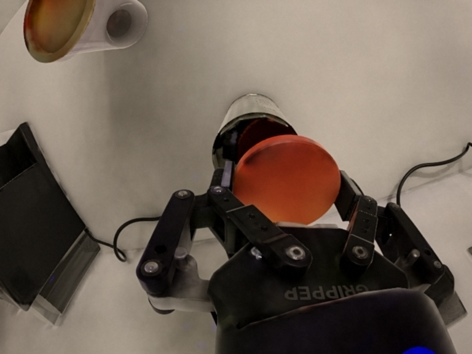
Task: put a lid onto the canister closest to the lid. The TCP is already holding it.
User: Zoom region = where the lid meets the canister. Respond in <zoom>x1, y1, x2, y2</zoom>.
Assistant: <zoom>150, 50, 400, 300</zoom>
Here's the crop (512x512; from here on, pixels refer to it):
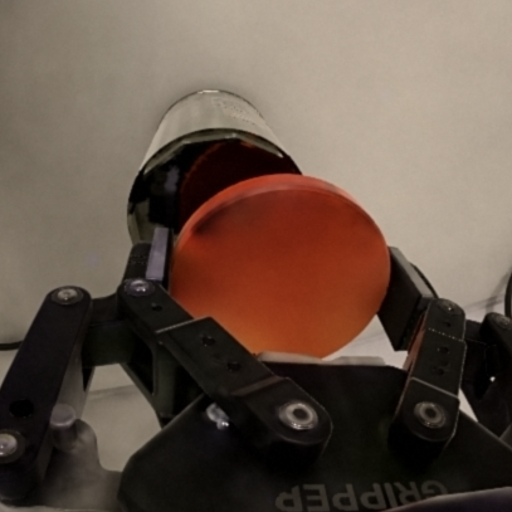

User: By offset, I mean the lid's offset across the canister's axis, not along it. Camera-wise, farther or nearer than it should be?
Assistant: Farther

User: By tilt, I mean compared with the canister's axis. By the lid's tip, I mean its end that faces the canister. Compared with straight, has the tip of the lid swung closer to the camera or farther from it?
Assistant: closer
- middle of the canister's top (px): [221, 229]
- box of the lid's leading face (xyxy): [169, 174, 380, 352]
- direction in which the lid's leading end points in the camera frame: [0.05, -0.55, 0.84]
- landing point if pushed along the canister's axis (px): [271, 253]
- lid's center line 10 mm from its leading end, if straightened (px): [282, 290]
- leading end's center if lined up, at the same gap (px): [223, 249]
